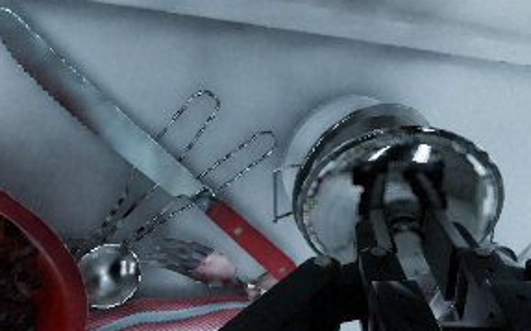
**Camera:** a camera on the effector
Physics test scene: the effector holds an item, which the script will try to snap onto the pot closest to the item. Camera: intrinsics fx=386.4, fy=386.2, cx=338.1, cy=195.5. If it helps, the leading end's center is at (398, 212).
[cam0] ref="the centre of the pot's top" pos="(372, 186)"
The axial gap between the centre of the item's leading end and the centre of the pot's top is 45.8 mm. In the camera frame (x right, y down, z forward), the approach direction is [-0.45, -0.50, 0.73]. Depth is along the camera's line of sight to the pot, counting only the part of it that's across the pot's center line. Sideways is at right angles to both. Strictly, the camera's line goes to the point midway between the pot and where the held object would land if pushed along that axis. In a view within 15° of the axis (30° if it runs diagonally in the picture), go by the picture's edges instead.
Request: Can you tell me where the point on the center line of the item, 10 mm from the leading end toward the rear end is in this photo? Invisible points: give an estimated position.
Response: (401, 228)
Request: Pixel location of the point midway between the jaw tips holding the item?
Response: (403, 231)
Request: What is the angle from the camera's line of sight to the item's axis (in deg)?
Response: 44
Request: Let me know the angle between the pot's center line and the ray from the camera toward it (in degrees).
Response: 45
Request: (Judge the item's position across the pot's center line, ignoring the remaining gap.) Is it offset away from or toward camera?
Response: Toward
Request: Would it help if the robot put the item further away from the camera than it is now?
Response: Yes
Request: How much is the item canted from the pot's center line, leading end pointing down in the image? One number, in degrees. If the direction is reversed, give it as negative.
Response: -24
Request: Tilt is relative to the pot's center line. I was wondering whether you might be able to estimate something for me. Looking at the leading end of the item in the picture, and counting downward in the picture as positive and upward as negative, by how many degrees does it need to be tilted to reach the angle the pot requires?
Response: +24°
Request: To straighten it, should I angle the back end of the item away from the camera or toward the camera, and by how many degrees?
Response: Away from the camera, 13 degrees
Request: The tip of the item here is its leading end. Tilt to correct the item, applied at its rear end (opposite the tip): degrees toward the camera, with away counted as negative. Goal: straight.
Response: -13°
